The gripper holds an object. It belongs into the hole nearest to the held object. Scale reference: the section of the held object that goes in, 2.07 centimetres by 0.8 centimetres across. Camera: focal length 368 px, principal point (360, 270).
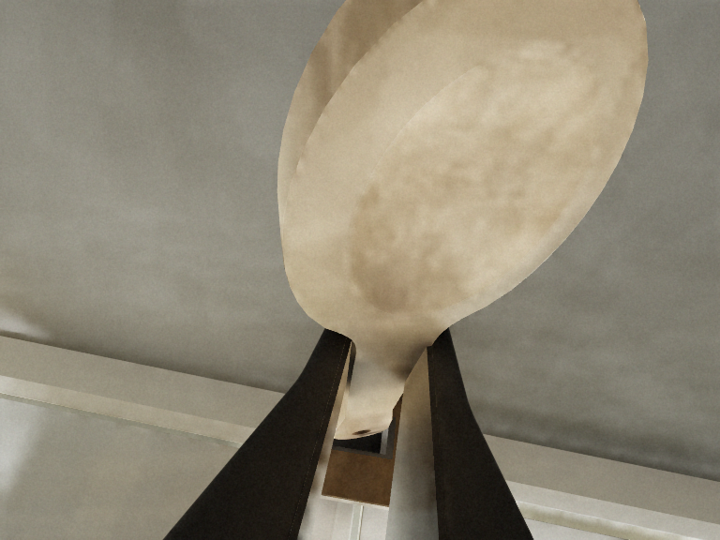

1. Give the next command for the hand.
Roll the object 19° clockwise, as seen from its tail end. Then push it straight in.
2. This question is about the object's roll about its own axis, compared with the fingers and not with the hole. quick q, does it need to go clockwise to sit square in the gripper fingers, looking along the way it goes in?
yes
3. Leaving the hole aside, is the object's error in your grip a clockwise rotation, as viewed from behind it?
No
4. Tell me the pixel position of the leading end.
(357, 426)
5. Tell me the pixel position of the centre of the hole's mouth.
(356, 431)
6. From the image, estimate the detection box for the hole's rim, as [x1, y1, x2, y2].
[322, 409, 389, 454]
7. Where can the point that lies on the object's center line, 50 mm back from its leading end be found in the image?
(369, 391)
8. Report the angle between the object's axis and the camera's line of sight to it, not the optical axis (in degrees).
11°
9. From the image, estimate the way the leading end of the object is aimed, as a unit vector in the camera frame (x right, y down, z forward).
[-0.07, 0.56, 0.83]
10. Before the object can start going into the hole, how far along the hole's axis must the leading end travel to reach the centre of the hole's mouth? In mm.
Unclear from nearly end-on: roughly 5 to 23 mm. A side view would settle it.
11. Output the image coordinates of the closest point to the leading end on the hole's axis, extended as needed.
(358, 426)
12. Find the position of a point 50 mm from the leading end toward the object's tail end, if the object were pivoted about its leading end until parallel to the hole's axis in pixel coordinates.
(366, 391)
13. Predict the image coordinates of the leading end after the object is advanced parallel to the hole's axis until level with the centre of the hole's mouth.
(356, 432)
